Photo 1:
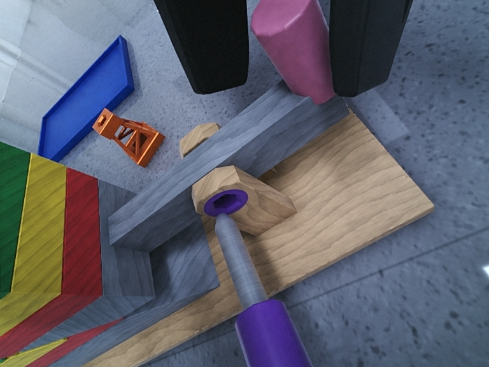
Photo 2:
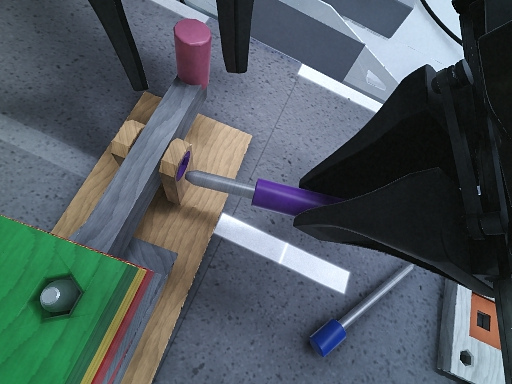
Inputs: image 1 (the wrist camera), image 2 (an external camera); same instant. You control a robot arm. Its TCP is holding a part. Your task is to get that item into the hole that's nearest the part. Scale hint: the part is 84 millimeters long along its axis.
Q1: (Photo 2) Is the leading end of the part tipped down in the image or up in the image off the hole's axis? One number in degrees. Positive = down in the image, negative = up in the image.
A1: 8
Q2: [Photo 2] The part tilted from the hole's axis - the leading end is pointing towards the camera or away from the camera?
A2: away
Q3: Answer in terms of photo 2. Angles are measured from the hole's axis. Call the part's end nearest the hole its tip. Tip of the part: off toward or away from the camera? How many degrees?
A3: Away, 4°
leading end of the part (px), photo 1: [221, 216]
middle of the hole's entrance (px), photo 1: [226, 203]
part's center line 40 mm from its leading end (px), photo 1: [263, 325]
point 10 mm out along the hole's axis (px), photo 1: [234, 226]
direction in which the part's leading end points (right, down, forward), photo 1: [-0.34, -0.66, 0.67]
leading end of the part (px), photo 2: [186, 175]
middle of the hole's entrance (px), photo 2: [182, 166]
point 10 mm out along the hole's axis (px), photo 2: [201, 173]
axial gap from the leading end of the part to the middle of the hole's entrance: 3.4 mm
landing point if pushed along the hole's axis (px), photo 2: [179, 172]
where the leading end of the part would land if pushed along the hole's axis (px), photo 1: [219, 208]
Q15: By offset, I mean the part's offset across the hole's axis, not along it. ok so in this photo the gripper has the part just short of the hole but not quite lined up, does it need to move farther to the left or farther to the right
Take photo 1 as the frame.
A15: farther to the right
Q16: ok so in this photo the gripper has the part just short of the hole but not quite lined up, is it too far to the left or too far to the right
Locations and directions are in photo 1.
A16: too far to the left
